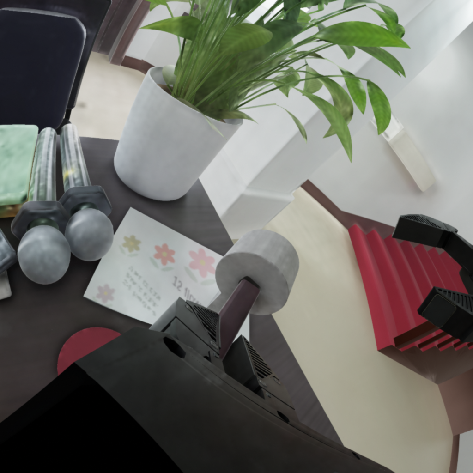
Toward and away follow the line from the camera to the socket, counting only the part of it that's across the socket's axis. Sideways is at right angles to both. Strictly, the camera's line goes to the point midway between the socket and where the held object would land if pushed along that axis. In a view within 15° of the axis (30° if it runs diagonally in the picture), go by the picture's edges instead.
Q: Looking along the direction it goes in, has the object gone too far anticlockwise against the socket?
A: Yes
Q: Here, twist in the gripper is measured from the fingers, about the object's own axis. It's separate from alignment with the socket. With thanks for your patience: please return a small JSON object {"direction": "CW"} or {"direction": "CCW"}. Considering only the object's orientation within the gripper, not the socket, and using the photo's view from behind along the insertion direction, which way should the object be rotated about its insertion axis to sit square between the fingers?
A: {"direction": "CW"}
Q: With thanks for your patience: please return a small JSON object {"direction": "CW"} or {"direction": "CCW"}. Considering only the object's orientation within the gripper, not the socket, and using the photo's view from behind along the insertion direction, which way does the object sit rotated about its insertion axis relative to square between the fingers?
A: {"direction": "CCW"}
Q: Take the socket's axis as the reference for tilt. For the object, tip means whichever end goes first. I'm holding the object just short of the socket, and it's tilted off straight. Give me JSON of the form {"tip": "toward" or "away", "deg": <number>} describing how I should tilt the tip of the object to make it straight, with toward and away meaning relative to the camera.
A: {"tip": "toward", "deg": 7}
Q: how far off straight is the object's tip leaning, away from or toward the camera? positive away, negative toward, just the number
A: +7°
